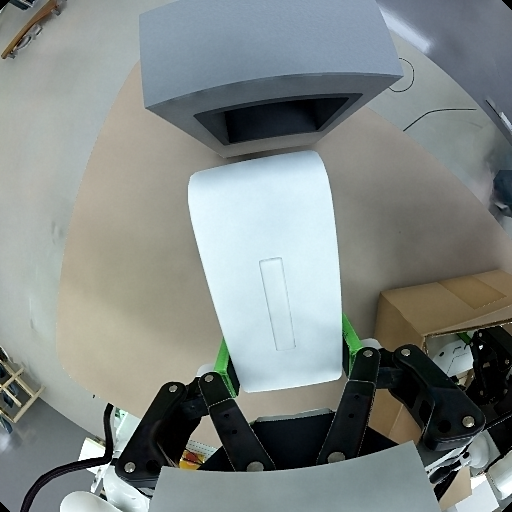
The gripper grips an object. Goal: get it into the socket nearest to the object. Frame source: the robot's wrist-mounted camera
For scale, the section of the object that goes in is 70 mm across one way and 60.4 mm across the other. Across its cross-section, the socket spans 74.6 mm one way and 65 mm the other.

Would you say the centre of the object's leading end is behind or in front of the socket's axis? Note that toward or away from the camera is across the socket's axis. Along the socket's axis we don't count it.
in front

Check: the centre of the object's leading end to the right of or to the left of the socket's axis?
left

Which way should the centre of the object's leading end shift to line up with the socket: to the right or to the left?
right

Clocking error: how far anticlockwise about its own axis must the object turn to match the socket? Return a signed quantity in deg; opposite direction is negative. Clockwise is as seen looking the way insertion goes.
0

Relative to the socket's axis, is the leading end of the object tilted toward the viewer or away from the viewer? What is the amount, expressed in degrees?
toward, 1 degree

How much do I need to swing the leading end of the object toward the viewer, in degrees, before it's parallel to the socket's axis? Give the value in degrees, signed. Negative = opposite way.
-1

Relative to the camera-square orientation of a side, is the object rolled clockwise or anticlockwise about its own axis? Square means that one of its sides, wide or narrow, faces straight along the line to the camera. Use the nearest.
anticlockwise

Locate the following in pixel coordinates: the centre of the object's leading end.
(254, 161)

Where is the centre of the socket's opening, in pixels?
(276, 122)

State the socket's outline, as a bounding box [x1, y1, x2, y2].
[206, 97, 351, 143]

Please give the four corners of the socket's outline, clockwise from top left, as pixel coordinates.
(206, 115), (351, 97), (317, 130), (229, 143)

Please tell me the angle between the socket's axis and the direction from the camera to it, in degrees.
76 degrees

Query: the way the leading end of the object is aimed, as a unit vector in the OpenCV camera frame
[-0.19, -0.94, -0.29]

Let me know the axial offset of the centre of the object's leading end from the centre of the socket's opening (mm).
21.9 mm

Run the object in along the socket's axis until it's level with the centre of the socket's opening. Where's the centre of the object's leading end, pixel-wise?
(247, 123)
